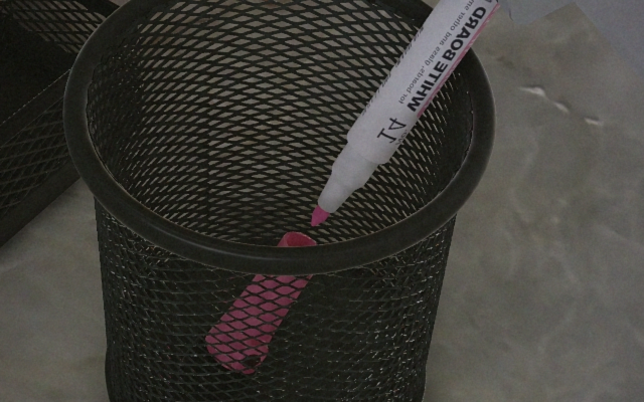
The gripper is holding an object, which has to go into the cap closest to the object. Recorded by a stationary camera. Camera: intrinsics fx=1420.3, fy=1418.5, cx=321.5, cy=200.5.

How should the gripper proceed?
It's lined up and straight, so push it straight in.
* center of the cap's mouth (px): [303, 247]
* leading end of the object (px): [312, 225]
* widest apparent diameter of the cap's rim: 40 px
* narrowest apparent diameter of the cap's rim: 21 px
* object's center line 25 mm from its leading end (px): [369, 144]
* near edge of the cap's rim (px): [297, 256]
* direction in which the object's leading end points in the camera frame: [-0.50, 0.72, 0.48]
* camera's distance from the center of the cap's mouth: 32.8 cm
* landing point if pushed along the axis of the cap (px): [298, 245]
